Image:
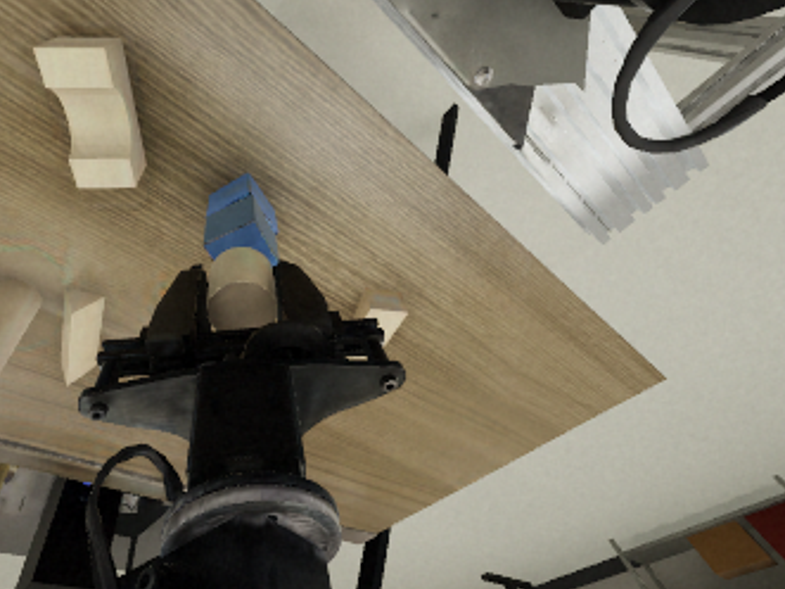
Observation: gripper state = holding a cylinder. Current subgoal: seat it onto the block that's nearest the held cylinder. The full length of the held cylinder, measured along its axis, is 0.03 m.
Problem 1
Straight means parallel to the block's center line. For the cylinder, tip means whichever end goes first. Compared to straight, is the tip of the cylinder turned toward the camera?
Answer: No
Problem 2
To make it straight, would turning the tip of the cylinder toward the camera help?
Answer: Yes
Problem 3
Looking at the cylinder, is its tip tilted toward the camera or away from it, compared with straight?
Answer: away
